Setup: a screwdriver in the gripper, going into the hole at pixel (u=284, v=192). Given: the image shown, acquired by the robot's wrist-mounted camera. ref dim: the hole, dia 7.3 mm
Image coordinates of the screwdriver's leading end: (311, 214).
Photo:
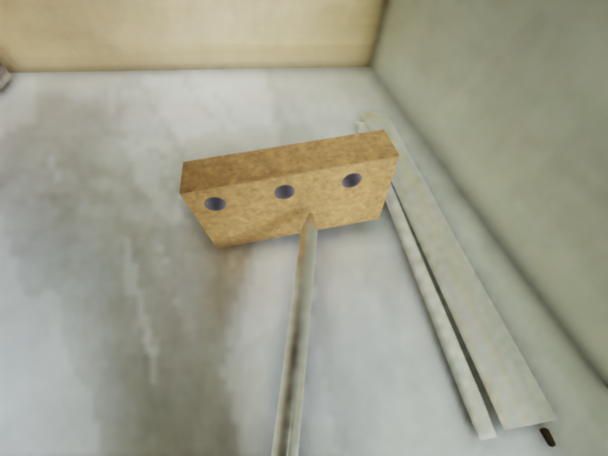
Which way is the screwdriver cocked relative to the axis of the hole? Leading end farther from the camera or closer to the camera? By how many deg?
Farther, 3°
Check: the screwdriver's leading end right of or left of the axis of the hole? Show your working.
Leading end at (311, 214), hole at (284, 192)
Gap along the axis ≈ 6.8 mm
Pushed straight in, it lands at (307, 201)
Its miss has a component of 20.7 px right
Scale that way ≈ 2.45 px/mm
Offset = 20.7 / 2.45 = 8.4 mm
=> Right
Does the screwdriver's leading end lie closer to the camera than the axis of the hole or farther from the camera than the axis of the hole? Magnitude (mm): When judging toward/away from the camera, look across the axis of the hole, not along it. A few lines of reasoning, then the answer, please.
Leading end at (311, 214), hole at (284, 192)
Gap along the axis ≈ 6.8 mm
Pushed straight in, it lands at (307, 201)
Its miss has a component of 14.5 px farther from the camera
Scale that way ≈ 1.61 px/mm
Offset = 14.5 / 1.61 = 9.0 mm
=> Farther, 9.0 mm
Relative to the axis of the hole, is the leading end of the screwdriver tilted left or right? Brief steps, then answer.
Leading end at (311, 214)
50 mm back along its center line: (297, 346)
If it were straight, that would be at (343, 344)
The difference has a component of 45.2 px left
At about 3.36 px/mm, that's 45.2 / 3.36 = 13.5 mm
Its rear end leans asin(13.5 / 50) = 16° that way, so its leading end points right
=> Right
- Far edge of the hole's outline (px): (286, 198)
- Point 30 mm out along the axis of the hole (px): (297, 259)
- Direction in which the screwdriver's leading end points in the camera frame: [0.10, -0.81, 0.58]
